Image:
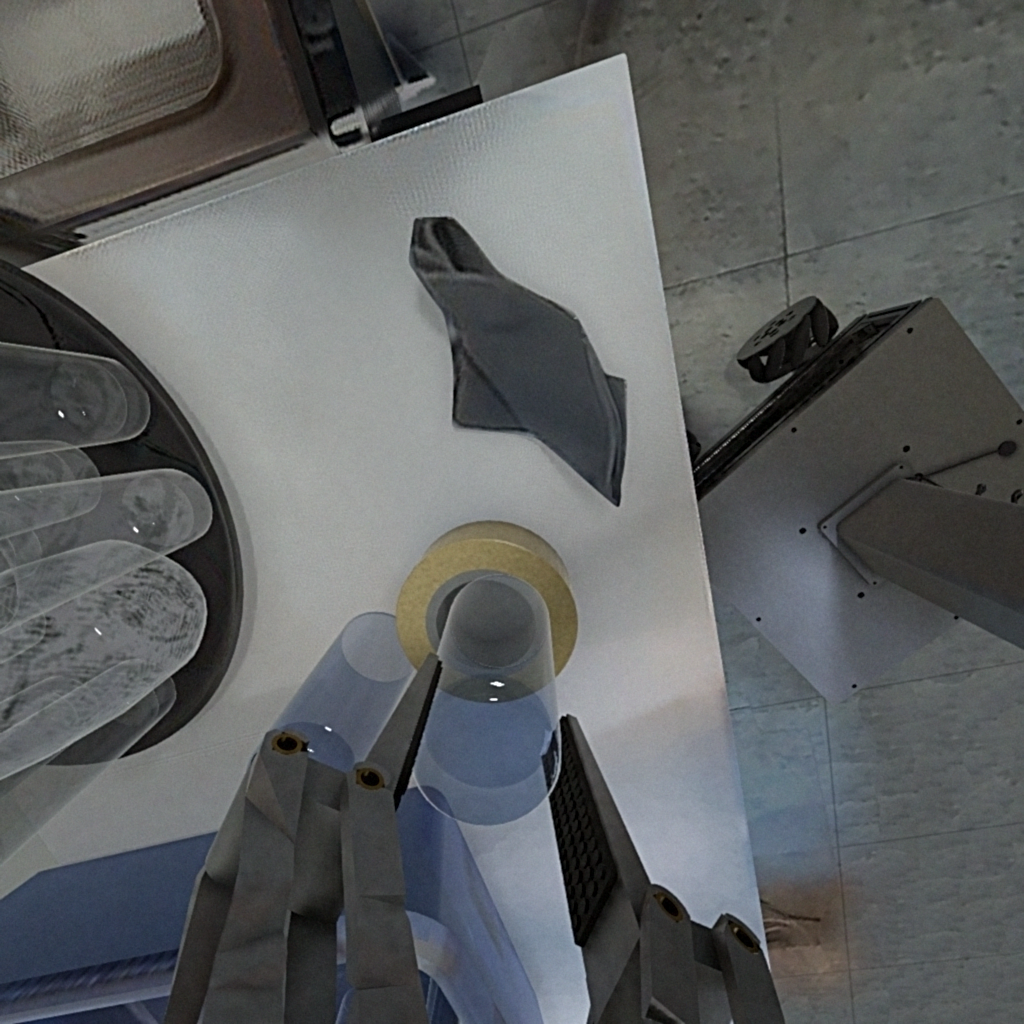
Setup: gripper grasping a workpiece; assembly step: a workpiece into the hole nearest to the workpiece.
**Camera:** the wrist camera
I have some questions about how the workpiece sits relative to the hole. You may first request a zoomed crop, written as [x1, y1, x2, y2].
[210, 470, 610, 870]
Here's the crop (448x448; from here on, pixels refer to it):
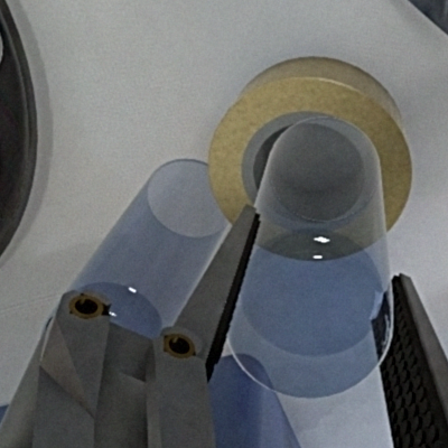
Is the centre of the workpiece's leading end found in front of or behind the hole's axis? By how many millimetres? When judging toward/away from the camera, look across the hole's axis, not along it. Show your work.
Leading end at [323, 170], hole at [308, 174]
Gap along the axis ≈ 3.8 mm
Pushed straight in, it lands at [324, 166]
Its miss has a component of 10.9 px toward the viewer
Scale that way ≈ 1.57 px/mm
Offset = 10.9 / 1.57 = 6.9 mm
Final answer: In front, 6.9 mm
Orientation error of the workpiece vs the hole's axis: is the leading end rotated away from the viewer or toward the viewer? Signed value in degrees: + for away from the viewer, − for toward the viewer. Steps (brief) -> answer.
Leading end at [323, 170]
50 mm back along its center line: [319, 214]
If it were straight, that would be at [315, 225]
The difference has a component of 11.5 px toward the viewer
At about 1.9 px/mm, that's 11.5 / 1.9 = 6.1 mm
Its rear end leans asin(6.1 / 50) = 7° that way, so its leading end points away from the viewer
Final answer: 7
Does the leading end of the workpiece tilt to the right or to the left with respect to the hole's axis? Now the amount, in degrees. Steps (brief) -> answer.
Leading end at [323, 170]
50 mm back along its center line: [319, 214]
If it were straight, that would be at [315, 225]
The difference has a component of 2.1 px to the right
At about 2.19 px/mm, that's 2.1 / 2.19 = 1.0 mm
Its rear end leans asin(1.0 / 50) = 1° that way, so its leading end points to the left
Final answer: Left, 1°
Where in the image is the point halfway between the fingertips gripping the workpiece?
[316, 265]
